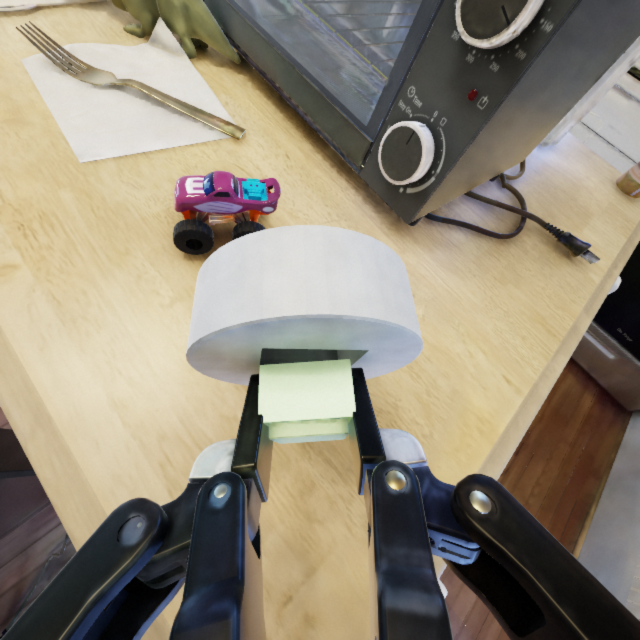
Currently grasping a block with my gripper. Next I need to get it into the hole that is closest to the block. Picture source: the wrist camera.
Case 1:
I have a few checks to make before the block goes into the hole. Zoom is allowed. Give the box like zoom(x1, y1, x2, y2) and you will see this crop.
zoom(240, 270, 450, 480)
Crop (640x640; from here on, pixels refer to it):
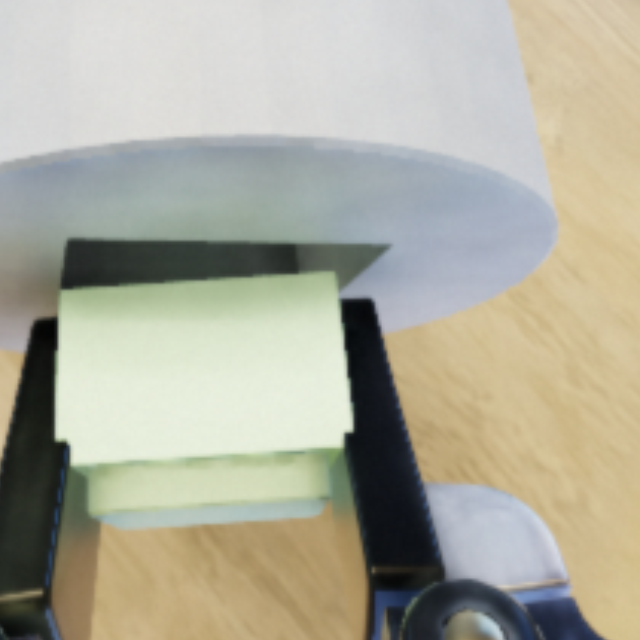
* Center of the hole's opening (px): (206,289)
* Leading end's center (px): (206,318)
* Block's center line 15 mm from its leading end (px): (211,437)
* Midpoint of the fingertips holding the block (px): (208,357)
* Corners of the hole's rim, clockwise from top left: (66,238), (394,244), (302,323), (54,324)
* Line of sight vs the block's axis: 74°
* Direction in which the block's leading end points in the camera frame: [-0.06, -0.89, 0.45]
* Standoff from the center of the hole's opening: 3 mm
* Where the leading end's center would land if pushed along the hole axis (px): (205,295)
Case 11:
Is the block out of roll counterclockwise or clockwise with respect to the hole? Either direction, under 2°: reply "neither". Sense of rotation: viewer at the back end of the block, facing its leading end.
Counterclockwise
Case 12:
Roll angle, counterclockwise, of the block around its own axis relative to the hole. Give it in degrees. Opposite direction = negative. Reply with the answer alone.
14
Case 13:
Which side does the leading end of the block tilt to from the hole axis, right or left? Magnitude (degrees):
0°
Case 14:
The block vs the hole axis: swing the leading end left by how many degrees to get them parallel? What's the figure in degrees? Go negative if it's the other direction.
0
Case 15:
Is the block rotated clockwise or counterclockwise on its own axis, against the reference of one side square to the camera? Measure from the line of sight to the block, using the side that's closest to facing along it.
Counterclockwise
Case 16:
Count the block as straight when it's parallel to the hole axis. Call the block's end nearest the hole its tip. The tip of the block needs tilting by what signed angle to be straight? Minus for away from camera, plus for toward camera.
+2°
